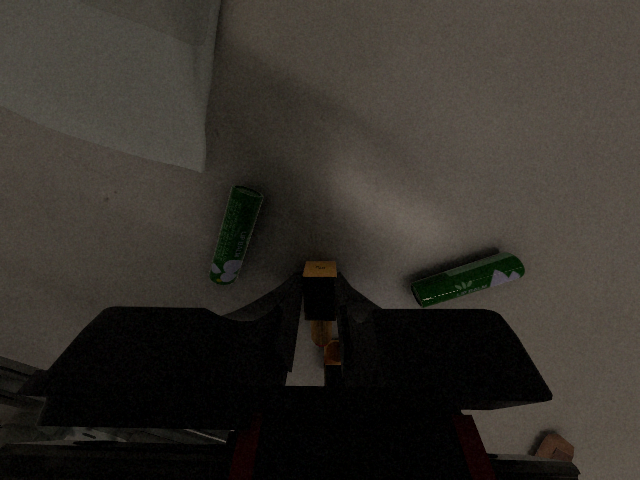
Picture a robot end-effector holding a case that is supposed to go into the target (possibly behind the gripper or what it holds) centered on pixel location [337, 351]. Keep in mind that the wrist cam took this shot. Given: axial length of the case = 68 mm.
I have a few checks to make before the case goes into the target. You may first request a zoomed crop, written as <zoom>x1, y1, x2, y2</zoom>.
<zoom>270, 270, 370, 370</zoom>
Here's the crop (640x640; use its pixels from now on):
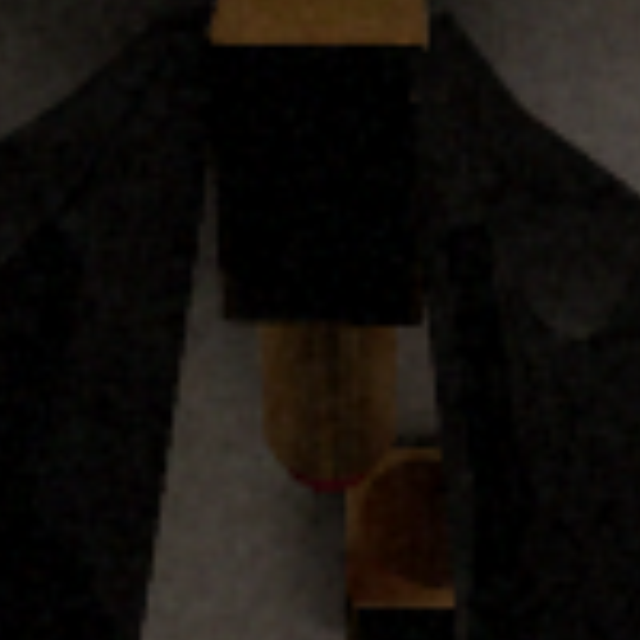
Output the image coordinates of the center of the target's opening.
(433, 518)
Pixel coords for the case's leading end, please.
(330, 453)
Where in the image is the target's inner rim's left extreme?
(359, 517)
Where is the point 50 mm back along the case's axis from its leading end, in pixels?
(324, 126)
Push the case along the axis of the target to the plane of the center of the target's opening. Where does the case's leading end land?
(331, 510)
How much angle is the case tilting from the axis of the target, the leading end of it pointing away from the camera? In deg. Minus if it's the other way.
1
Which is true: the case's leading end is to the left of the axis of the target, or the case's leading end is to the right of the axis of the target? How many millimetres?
left, 13.3 mm
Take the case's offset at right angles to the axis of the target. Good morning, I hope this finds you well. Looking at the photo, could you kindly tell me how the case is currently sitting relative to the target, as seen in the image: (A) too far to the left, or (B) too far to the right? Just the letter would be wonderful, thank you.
A
